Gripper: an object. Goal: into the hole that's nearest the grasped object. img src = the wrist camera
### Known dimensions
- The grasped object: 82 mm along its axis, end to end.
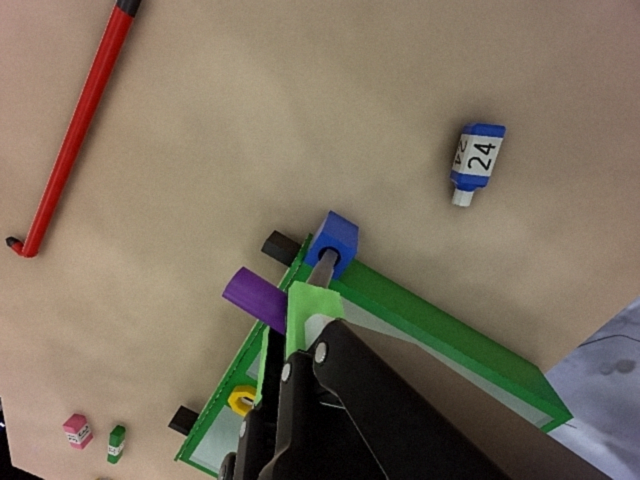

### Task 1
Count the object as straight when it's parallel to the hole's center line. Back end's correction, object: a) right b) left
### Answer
a

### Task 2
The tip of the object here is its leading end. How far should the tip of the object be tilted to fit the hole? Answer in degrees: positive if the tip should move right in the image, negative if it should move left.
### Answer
-4°

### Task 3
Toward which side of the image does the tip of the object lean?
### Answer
Right

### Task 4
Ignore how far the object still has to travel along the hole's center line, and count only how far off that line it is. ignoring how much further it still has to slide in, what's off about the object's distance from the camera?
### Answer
it's too close

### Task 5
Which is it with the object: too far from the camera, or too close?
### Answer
Too close to the camera, 3.2 mm.

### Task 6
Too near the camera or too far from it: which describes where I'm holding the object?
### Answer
Too near the camera.
